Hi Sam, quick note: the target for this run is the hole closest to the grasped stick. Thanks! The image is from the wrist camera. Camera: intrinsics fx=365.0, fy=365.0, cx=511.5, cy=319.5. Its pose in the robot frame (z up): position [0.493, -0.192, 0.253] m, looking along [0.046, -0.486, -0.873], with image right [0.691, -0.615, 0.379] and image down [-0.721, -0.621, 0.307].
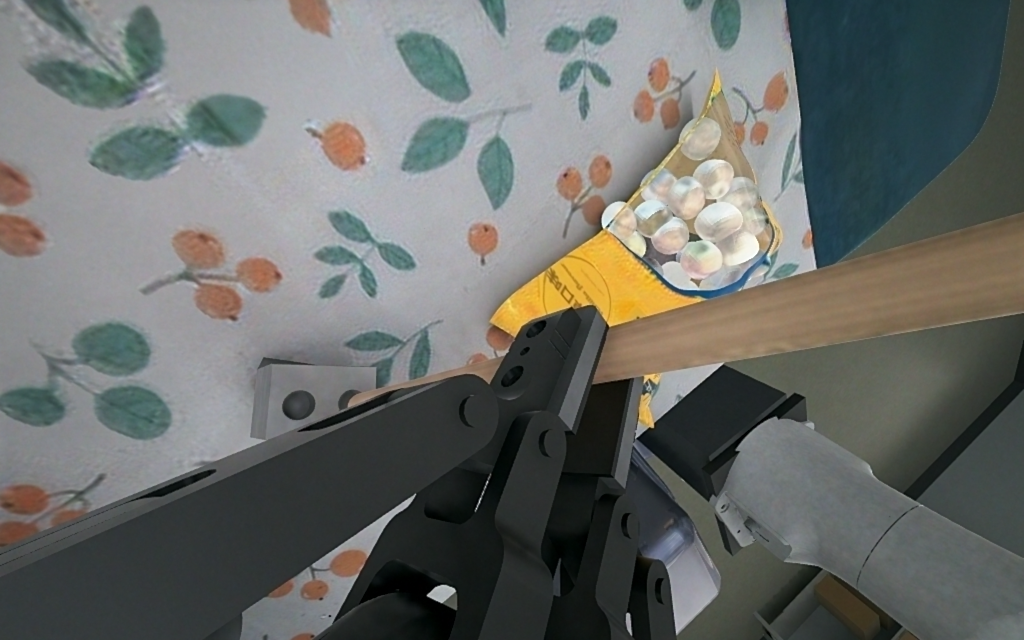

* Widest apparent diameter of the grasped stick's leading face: 28 px
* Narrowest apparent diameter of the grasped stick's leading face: 26 px
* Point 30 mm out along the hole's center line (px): (375, 401)
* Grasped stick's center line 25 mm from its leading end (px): (383, 402)

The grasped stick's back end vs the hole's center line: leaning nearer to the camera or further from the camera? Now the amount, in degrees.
2° further

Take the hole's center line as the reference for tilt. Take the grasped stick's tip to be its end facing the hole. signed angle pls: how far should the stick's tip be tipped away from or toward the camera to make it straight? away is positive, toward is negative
+2°
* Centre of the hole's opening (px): (352, 403)

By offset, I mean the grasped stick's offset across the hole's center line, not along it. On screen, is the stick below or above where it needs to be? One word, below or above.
below

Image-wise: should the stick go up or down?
Up
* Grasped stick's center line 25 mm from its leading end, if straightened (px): (381, 406)
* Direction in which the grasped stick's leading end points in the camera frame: [-0.72, 0.25, 0.65]
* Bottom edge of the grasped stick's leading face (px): (360, 421)

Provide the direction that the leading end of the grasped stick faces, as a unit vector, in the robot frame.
[-0.65, -0.03, -0.76]

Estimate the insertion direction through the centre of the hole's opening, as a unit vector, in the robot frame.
[-0.59, -0.01, -0.81]

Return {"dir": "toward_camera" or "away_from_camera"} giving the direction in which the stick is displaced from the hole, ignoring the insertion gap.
{"dir": "toward_camera"}

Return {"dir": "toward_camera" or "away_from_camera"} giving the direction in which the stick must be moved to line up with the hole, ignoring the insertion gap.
{"dir": "away_from_camera"}
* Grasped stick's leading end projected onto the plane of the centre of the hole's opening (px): (349, 407)
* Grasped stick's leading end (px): (360, 407)

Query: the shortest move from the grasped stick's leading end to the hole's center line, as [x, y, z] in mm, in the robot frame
[2.3, 0.2, -1.7]
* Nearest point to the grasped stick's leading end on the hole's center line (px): (363, 402)

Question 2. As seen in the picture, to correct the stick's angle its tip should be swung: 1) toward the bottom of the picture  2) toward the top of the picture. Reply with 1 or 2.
2

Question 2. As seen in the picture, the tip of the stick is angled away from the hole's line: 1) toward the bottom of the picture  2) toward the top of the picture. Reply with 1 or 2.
1
